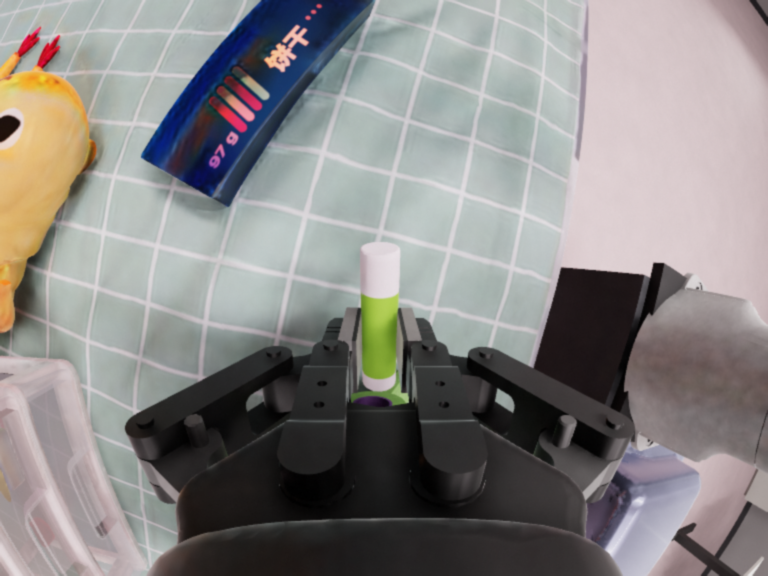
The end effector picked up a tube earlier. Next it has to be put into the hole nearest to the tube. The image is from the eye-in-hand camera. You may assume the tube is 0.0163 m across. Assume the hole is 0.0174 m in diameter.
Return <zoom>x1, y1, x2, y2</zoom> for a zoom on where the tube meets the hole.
<zoom>280, 280, 460, 460</zoom>
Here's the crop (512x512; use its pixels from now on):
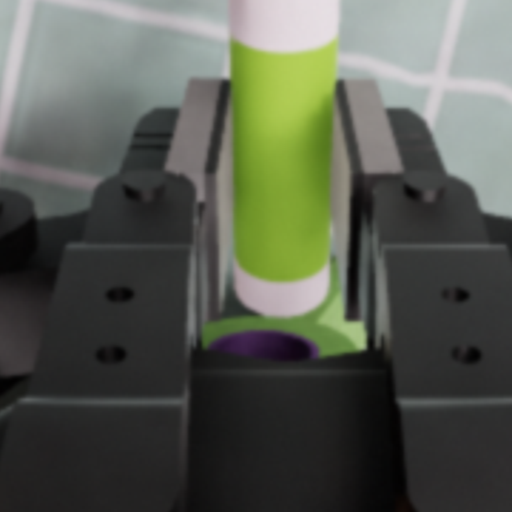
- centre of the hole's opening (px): [262, 351]
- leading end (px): [281, 288]
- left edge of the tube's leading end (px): [234, 288]
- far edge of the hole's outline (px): [263, 332]
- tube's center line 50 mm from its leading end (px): [283, 33]
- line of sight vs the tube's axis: 49.1°
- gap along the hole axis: 12 mm
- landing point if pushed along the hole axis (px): [281, 347]
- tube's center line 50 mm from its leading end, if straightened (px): [282, 3]

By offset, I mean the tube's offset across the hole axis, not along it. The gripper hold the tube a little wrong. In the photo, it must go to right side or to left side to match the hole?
Left side

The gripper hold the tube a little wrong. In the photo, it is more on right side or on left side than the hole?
Right side

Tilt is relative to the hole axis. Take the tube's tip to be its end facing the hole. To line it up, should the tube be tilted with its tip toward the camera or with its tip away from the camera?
Tilt it 20.3° with its tip toward the camera.

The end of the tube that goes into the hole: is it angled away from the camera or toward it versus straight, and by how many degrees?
Away from the camera, 20.3°
